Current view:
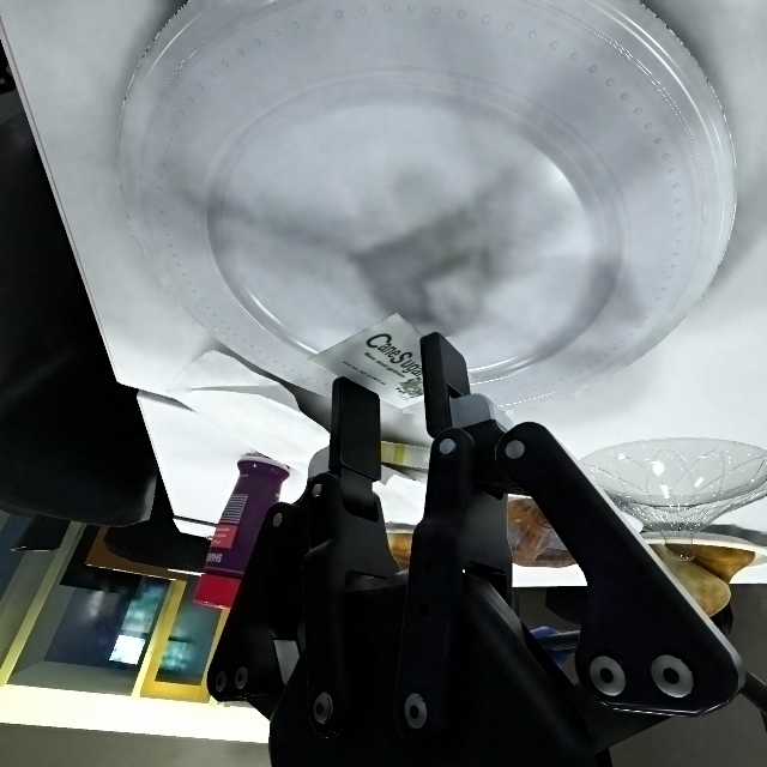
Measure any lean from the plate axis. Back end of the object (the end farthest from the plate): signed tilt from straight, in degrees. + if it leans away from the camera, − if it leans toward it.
-2°
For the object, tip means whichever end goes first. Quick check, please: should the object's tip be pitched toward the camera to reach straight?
Yes
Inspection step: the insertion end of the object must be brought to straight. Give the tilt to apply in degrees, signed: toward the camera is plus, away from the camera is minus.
2°
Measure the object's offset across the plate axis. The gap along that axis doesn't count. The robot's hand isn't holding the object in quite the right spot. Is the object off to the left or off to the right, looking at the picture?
It's off to the right.
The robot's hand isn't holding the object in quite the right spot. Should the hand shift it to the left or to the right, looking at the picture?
It should shift it to the left.
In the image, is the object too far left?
No
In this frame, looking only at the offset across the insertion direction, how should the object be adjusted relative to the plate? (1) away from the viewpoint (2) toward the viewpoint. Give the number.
2
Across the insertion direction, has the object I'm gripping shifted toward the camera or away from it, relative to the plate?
It has shifted away from the camera.
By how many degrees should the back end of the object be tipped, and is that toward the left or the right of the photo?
13°, toward the left.
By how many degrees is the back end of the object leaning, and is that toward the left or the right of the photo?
13°, toward the right.
